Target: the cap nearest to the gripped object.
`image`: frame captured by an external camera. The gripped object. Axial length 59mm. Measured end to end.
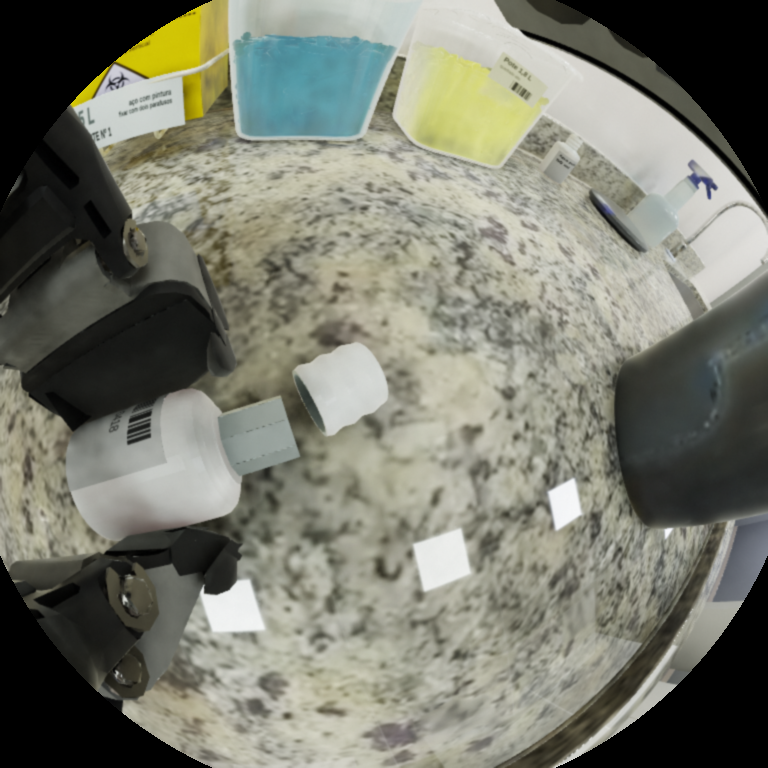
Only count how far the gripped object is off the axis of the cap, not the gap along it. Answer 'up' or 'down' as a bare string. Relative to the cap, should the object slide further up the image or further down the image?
up
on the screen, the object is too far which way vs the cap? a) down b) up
a
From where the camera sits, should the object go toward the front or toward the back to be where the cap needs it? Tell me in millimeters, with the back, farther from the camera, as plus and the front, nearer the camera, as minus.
+4 mm
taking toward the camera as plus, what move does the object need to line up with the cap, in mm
-4 mm
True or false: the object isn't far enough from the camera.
True
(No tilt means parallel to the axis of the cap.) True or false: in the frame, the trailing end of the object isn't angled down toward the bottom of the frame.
True
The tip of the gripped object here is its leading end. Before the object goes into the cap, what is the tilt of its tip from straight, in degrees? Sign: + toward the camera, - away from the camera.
+3°
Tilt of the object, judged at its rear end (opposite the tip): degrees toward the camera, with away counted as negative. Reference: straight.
-3°
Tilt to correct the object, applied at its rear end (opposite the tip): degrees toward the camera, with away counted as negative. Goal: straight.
3°
